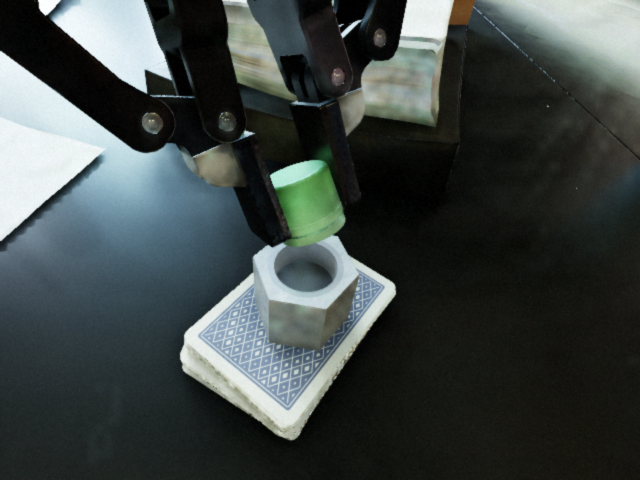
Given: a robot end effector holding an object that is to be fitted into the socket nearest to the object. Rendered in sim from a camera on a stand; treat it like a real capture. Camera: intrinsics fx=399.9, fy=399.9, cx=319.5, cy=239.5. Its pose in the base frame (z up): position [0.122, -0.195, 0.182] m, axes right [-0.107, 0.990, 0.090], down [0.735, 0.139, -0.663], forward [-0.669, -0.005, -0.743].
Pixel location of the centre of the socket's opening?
[306, 265]
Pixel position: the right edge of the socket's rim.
[337, 268]
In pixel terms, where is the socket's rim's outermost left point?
[274, 262]
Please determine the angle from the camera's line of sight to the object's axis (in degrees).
67.3°
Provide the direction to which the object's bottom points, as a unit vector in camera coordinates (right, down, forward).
[0.32, 0.85, 0.41]
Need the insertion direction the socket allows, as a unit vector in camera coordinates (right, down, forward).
[-0.09, 0.66, 0.74]
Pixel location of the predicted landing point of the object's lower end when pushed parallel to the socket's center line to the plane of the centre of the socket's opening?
[308, 269]
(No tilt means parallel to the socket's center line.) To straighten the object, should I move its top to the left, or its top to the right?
Top to the right
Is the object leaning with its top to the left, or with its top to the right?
Top to the left
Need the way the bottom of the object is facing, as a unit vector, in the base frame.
[0.32, 0.43, -0.85]
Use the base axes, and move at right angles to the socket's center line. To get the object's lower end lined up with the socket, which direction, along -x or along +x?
-x
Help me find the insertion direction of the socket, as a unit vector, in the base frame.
[0.00, 0.00, -1.00]
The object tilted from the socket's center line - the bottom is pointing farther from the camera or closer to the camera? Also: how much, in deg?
closer, 21.7°
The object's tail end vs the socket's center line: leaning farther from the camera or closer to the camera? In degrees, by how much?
farther, 21.7°
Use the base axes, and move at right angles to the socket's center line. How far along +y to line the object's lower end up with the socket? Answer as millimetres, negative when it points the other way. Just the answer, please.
-1.4
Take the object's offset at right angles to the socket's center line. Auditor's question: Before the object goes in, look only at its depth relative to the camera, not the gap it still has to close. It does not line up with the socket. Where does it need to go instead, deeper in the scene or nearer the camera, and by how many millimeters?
Deeper in the scene, 1.8 mm
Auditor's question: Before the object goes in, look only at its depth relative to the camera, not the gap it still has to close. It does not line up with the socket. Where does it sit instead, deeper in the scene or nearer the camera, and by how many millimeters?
Nearer the camera, 1.8 mm
